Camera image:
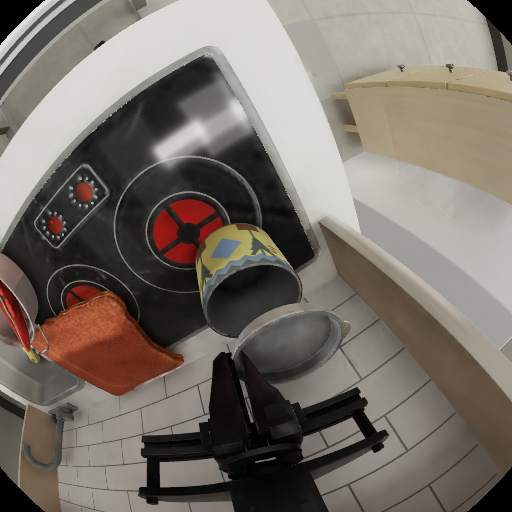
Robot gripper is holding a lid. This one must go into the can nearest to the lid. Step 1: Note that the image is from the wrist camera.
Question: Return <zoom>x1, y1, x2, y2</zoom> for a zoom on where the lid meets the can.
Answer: <zoom>140, 170, 360, 390</zoom>
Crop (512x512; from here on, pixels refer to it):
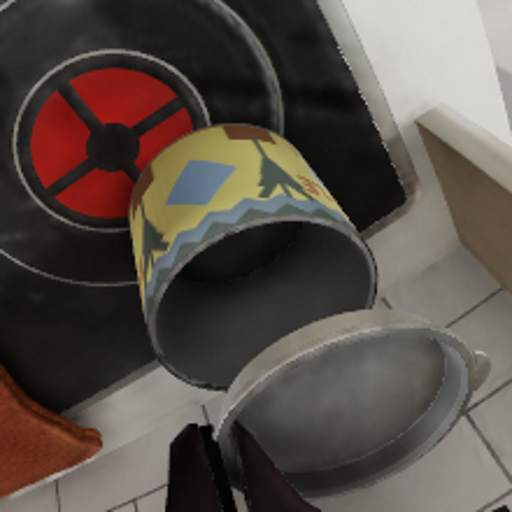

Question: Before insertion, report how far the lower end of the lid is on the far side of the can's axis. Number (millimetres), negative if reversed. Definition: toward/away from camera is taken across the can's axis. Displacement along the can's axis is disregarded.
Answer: 9.7

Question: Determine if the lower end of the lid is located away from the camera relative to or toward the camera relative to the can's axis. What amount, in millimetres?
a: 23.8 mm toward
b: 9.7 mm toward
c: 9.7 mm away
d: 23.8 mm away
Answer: c

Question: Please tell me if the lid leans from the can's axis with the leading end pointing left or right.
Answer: Right

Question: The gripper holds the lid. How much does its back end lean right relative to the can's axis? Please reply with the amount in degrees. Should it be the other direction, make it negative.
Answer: -2

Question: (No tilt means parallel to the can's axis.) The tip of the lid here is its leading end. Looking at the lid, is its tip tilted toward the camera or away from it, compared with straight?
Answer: away

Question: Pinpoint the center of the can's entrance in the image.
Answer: (268, 315)

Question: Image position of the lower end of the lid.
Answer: (339, 399)

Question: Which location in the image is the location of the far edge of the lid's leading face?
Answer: (361, 452)

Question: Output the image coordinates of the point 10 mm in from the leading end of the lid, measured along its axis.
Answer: (353, 431)

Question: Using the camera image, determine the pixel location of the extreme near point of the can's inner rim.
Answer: (229, 235)

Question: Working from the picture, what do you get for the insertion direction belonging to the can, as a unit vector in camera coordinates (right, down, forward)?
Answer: [-0.29, -0.52, 0.80]

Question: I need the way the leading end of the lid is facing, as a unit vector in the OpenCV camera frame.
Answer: [-0.24, -0.47, 0.85]

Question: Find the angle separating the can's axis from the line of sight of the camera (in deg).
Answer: 48°

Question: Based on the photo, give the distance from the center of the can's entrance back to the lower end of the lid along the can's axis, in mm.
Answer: 26.3 mm

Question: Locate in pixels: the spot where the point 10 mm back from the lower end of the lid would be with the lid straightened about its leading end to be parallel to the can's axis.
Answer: (355, 432)
